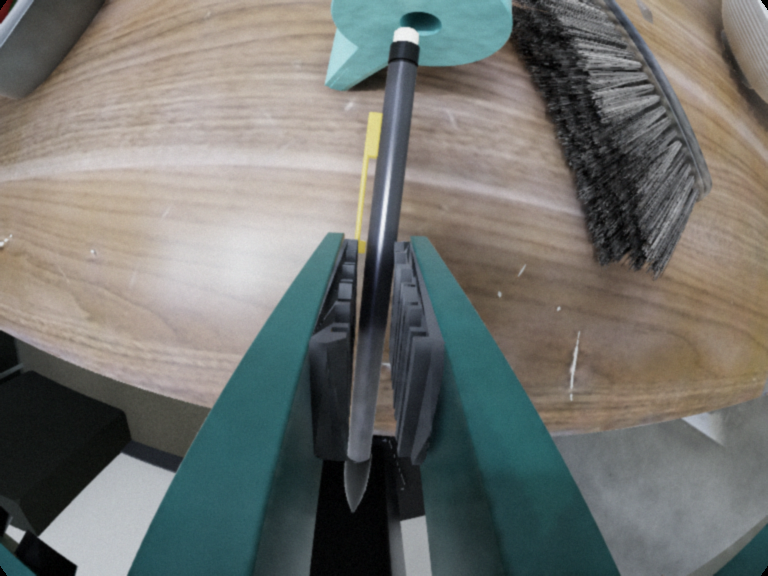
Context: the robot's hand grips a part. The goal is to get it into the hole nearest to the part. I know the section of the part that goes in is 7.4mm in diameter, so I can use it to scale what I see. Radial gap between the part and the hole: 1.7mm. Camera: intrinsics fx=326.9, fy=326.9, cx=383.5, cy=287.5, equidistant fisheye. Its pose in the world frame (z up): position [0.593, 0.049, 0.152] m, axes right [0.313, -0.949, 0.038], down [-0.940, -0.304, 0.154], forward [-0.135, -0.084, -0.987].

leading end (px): [407, 31]
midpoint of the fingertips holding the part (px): [374, 282]
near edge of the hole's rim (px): [422, 11]
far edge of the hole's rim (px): [418, 35]
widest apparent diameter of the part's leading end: 25 px
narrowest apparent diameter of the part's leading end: 11 px
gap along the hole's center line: 3 mm
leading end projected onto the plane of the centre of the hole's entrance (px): [408, 23]
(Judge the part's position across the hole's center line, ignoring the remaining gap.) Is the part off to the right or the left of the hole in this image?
The left
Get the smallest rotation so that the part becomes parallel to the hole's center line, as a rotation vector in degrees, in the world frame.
[-1, 6, -1]
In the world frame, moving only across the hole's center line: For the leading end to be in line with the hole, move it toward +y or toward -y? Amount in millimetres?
-y, 3 mm
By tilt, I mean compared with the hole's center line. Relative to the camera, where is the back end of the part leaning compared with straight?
Away from the camera
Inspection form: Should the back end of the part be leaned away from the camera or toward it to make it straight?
The back end should be leaned 6° toward the camera.
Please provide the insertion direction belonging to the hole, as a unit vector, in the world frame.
[0.98, 0.20, 0.00]
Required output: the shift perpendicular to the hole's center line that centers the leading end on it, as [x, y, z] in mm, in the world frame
[0.6, -3.1, 0.4]
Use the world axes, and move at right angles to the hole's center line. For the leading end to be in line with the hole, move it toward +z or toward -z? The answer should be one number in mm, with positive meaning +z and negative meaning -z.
0
